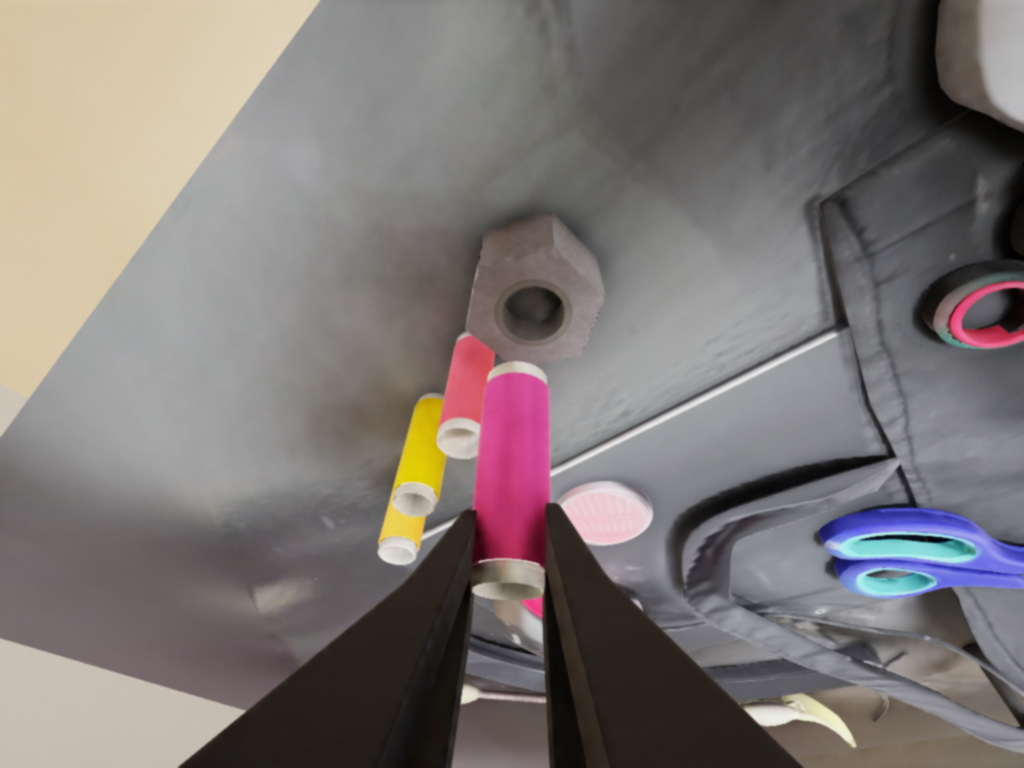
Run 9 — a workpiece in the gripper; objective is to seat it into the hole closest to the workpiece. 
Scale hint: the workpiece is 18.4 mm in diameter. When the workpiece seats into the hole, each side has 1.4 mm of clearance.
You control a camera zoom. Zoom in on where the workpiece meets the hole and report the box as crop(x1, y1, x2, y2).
crop(240, 170, 720, 650)
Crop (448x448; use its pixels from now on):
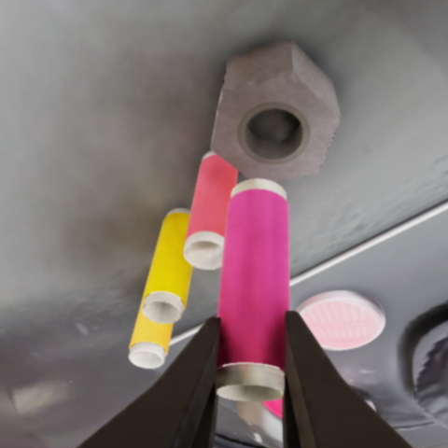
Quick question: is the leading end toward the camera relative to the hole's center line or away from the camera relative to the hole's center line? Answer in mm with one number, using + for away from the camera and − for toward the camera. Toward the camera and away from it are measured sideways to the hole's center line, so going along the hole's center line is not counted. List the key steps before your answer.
Leading end at (258, 195), hole at (273, 134)
Gap along the axis ≈ 32.6 mm
Pushed straight in, it lands at (260, 137)
Its miss has a component of 3.1 px away from the camera
Scale that way ≈ 2.37 px/mm
Offset = 3.1 / 2.37 = 1.3 mm
=> 1.3
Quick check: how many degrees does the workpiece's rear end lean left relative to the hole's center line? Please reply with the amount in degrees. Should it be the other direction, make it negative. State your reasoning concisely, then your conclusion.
Leading end at (258, 195)
50 mm back along its center line: (251, 361)
If it were straight, that would be at (254, 339)
The difference has a component of 3.9 px left
At about 4.35 px/mm, that's 3.9 / 4.35 = 0.9 mm
Its rear end leans asin(0.9 / 50) = 1° that way, so its leading end points right
=> 1
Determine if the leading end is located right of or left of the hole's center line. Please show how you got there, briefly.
Leading end at (258, 195), hole at (273, 134)
Gap along the axis ≈ 32.6 mm
Pushed straight in, it lands at (260, 137)
Its miss has a component of 13.2 px left
Scale that way ≈ 2.76 px/mm
Offset = 13.2 / 2.76 = 4.8 mm
=> left
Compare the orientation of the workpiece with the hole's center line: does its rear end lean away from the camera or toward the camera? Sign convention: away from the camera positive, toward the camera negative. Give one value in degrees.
13
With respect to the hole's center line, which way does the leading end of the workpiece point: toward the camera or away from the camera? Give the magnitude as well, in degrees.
toward, 13°
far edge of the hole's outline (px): (273, 159)
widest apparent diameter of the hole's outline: 59 px
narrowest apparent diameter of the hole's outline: 50 px
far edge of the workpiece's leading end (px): (259, 211)
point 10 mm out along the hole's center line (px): (273, 150)
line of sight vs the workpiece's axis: 53°
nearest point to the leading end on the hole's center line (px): (274, 192)
